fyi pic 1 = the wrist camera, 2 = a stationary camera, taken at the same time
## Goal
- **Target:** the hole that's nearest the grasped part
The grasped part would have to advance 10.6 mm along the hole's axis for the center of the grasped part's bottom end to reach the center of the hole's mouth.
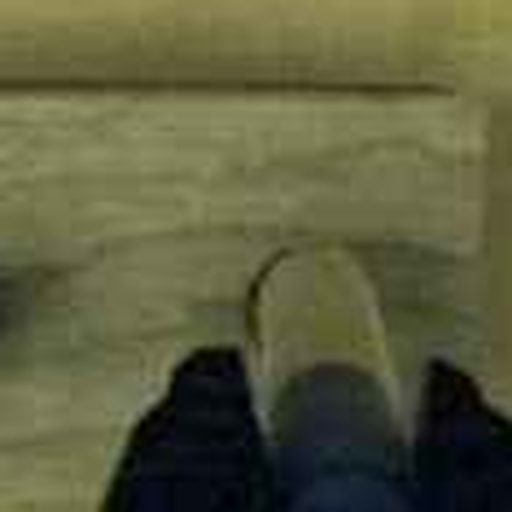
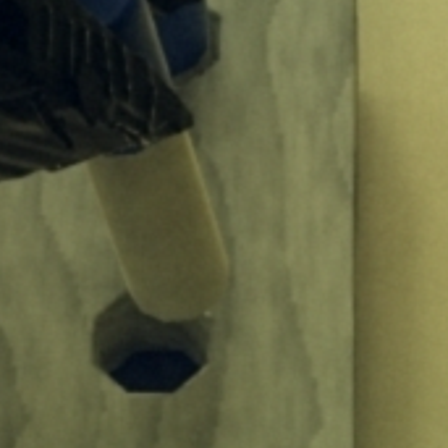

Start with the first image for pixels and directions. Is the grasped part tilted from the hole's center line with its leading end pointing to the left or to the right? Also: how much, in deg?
1 degree right

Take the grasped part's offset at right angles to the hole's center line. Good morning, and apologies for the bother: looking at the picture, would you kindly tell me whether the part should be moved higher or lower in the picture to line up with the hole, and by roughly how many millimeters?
Lower, by 3 mm

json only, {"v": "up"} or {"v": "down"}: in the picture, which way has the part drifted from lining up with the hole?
{"v": "up"}

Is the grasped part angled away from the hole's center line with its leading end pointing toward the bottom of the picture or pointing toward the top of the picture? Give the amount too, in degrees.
7 degrees up

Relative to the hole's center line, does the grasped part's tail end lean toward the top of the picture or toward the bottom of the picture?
down
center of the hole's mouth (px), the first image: (307, 310)
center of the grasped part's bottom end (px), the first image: (315, 299)
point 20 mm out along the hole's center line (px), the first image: (325, 360)
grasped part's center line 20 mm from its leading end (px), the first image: (328, 387)
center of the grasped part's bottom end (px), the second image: (179, 279)
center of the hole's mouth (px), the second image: (152, 340)
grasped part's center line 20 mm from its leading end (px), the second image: (138, 156)
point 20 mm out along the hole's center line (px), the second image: (140, 226)
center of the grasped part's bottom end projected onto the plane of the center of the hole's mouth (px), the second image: (184, 338)
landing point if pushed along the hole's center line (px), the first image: (306, 276)

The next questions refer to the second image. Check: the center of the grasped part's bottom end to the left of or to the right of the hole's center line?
right
